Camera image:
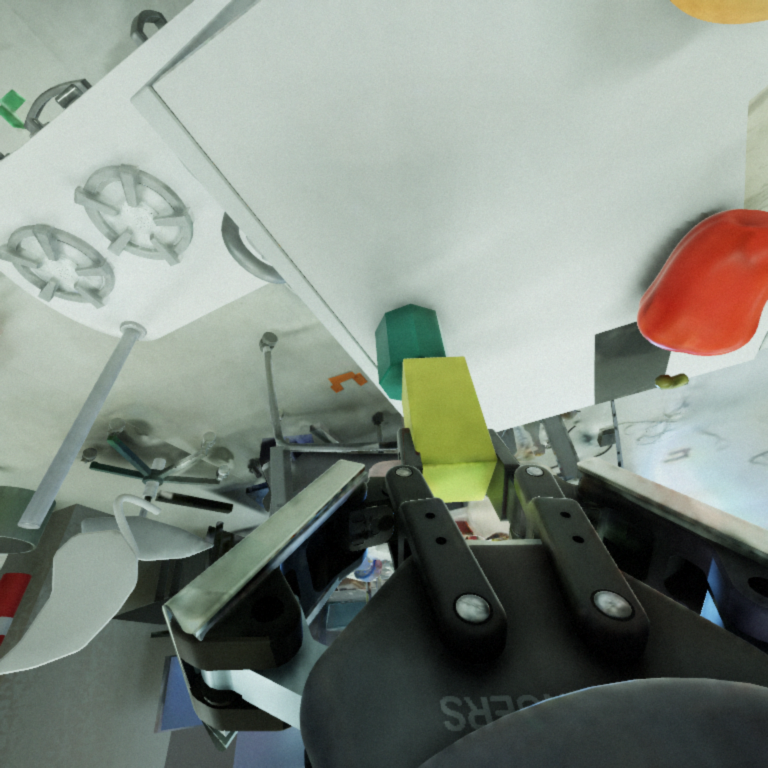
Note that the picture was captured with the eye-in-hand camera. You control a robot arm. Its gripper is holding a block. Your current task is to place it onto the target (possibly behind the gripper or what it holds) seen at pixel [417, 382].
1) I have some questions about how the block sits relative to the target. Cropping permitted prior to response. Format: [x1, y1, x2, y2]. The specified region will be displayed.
[320, 260, 620, 560]
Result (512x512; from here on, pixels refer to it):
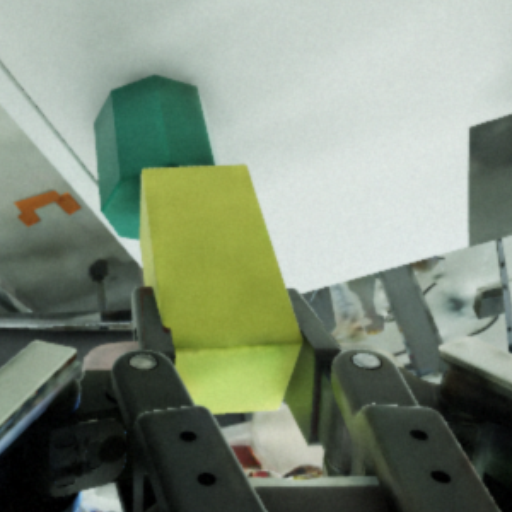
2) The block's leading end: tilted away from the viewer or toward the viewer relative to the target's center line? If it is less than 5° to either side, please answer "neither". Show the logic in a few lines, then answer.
Leading end at (190, 203)
50 mm back along its center line: (220, 346)
If it were straight, that would be at (219, 360)
The difference has a component of 12.0 px toward the viewer
At about 1.72 px/mm, that's 12.0 / 1.72 = 7.0 mm
Its back end leans asin(7.0 / 50) = 8° that way, so its leading end points away from the viewer
Answer: away
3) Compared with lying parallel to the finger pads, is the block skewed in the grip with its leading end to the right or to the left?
left
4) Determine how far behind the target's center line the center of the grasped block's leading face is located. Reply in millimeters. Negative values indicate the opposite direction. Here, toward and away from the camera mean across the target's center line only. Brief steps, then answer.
Leading end at (190, 203), target at (165, 208)
Gap along the axis ≈ 4.1 mm
Pushed straight on, it lands at (188, 192)
Its miss has a component of 11.7 px toward the viewer
Scale that way ≈ 2.02 px/mm
Offset = 11.7 / 2.02 = 5.8 mm
Answer: -5.8
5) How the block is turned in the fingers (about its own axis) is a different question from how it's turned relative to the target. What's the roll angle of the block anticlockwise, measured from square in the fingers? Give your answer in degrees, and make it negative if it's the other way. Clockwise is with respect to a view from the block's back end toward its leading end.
1
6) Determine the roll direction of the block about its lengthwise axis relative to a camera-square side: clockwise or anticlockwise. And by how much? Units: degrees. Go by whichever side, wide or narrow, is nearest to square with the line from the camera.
clockwise, 13°
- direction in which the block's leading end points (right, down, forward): [-0.05, -0.70, 0.71]
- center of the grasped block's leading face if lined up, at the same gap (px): (167, 219)
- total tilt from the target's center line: 8°
